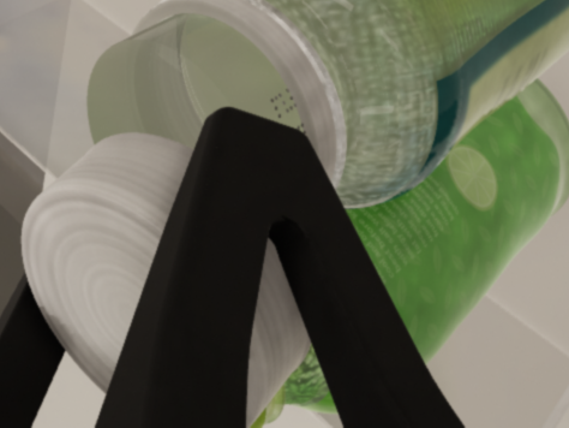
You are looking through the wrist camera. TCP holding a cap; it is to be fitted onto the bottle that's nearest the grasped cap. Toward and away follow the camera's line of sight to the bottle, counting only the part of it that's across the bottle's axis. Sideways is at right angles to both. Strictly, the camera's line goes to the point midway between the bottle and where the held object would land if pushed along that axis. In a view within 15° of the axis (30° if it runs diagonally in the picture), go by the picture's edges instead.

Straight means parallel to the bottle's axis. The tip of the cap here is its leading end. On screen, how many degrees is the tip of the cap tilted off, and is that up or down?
7°, up

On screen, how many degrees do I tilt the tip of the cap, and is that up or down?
7°, down

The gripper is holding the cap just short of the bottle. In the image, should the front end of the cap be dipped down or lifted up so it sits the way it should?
down

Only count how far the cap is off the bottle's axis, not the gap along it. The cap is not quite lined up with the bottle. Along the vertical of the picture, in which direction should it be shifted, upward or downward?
Upward

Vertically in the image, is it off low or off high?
Low
